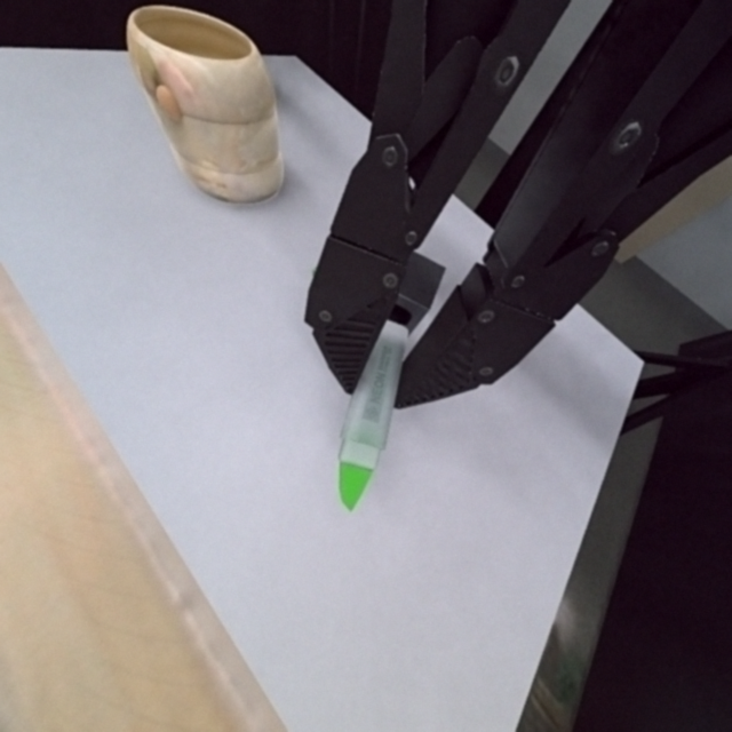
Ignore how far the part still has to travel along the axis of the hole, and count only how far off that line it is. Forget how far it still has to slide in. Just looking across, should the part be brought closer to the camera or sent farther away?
closer

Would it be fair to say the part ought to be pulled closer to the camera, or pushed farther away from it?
pulled

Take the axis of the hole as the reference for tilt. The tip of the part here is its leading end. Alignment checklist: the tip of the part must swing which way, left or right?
right

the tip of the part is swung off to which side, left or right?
left

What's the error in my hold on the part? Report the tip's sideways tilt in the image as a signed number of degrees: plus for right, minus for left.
-9°

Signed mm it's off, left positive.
-3.1 mm

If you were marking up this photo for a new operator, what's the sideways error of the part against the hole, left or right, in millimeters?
Right, 3.1 mm

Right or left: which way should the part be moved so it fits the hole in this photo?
left
